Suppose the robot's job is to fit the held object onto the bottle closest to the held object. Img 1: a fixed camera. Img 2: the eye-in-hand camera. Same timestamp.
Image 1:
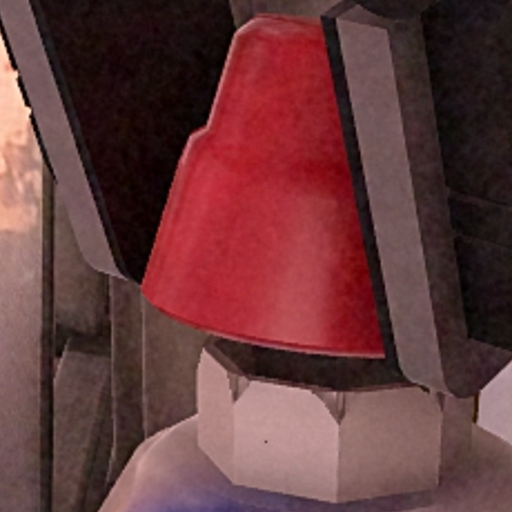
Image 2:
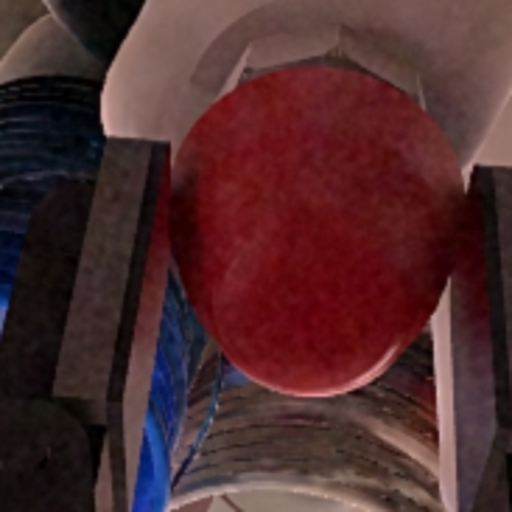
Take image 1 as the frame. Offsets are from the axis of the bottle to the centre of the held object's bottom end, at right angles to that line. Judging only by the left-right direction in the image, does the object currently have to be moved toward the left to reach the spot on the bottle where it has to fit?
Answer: No
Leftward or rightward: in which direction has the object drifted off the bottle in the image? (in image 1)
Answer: Leftward
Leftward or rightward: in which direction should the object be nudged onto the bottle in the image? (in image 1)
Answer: Rightward
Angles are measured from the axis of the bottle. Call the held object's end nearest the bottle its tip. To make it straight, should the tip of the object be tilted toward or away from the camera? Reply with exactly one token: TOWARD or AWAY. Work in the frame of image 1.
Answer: AWAY
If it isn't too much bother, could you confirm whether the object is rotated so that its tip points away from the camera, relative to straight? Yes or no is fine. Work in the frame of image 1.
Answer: No
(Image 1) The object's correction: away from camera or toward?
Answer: Away from the camera.
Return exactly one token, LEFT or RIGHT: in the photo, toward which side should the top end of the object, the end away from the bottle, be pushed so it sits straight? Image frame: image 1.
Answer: LEFT
